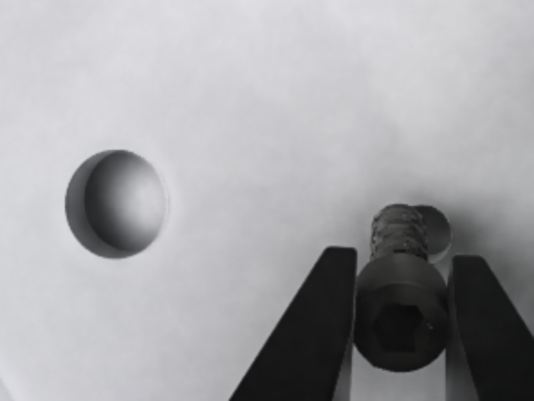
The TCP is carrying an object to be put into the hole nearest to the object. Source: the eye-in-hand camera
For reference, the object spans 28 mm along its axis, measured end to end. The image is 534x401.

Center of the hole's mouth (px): (422, 234)
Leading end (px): (398, 226)
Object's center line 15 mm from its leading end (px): (399, 276)
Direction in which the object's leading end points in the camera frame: [0.02, -0.23, 0.97]
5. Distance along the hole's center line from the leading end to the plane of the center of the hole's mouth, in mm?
Unclear from nearly end-on: roughly 0 to 12 mm. A side view would settle it.
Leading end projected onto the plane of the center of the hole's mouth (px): (401, 223)
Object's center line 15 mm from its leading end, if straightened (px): (384, 240)
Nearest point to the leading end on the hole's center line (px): (419, 238)
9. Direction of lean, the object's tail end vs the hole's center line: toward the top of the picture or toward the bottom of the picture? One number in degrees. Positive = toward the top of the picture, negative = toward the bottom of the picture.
-19
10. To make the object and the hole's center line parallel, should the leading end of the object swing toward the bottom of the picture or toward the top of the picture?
Down
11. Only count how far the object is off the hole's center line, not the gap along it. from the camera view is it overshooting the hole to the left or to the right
to the left
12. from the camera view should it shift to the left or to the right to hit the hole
to the right
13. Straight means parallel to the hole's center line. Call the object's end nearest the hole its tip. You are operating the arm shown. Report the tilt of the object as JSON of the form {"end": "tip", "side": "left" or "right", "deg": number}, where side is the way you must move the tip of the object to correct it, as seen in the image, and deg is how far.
{"end": "tip", "side": "right", "deg": 8}
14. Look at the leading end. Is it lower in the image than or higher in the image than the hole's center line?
Higher
